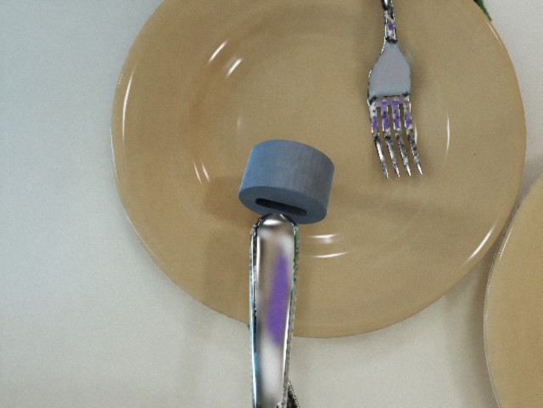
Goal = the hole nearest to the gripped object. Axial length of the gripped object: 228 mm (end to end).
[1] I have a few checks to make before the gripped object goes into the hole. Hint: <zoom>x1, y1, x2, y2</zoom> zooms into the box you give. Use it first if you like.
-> <zoom>140, 108, 440, 408</zoom>
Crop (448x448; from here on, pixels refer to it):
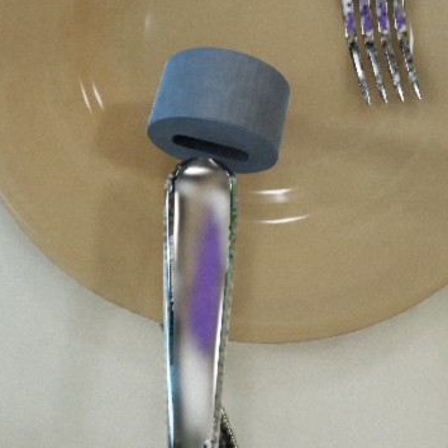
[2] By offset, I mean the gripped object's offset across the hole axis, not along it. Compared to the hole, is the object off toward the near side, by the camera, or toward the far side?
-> Toward the near side, 6 mm.
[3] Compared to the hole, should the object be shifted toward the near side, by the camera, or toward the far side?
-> Toward the far side, 6 mm.
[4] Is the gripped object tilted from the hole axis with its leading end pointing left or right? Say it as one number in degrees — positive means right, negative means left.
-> -11
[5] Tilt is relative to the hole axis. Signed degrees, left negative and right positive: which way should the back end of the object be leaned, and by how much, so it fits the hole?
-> -11°
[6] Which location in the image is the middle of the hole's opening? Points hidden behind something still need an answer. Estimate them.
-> (211, 148)
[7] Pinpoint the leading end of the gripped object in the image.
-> (203, 159)
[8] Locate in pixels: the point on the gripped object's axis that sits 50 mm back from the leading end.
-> (195, 367)
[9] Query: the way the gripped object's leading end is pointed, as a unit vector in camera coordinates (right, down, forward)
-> [0.04, -0.95, 0.31]
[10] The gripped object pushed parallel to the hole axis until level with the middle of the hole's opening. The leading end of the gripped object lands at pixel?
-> (208, 139)
